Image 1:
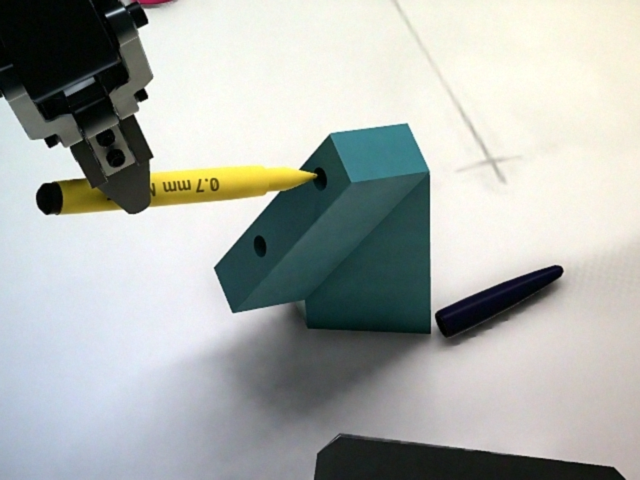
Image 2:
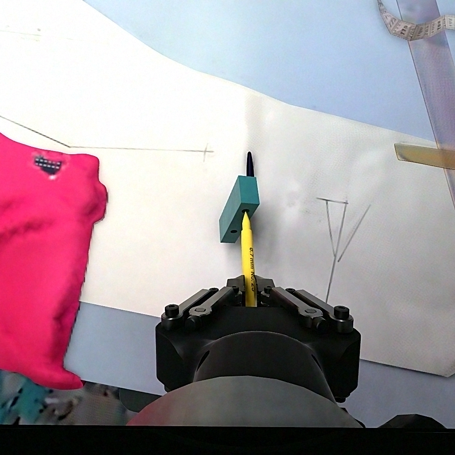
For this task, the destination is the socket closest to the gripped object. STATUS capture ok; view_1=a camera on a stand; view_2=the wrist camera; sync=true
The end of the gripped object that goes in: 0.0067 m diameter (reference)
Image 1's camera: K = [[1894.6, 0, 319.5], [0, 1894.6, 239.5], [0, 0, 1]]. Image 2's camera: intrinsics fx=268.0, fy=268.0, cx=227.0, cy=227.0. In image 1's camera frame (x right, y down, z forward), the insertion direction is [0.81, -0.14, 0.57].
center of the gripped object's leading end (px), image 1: (317, 175)
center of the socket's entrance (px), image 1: (319, 179)
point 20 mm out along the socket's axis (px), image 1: (269, 186)
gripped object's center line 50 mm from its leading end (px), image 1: (184, 187)
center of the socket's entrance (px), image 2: (245, 211)
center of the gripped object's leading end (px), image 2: (245, 211)
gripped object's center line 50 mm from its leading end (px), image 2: (247, 259)
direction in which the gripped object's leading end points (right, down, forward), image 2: [-0.01, -0.88, 0.47]
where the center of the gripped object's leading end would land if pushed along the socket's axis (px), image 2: (245, 210)
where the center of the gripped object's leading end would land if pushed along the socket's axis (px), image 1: (321, 175)
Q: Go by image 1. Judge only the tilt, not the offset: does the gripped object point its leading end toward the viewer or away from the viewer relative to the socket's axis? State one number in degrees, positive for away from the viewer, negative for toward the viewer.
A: -1
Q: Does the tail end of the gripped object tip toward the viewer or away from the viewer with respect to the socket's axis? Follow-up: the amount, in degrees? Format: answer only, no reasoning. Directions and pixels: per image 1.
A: away, 1°
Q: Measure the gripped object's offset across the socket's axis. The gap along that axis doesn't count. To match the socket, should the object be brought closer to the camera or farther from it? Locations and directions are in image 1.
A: Farther
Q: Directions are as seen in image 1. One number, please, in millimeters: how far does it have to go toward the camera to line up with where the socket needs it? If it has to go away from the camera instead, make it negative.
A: -1 mm
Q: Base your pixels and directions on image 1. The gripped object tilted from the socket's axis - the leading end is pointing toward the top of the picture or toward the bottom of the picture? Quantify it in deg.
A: down, 3°
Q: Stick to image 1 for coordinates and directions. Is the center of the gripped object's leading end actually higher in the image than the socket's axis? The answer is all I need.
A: yes
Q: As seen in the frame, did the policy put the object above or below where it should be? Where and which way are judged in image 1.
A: Above
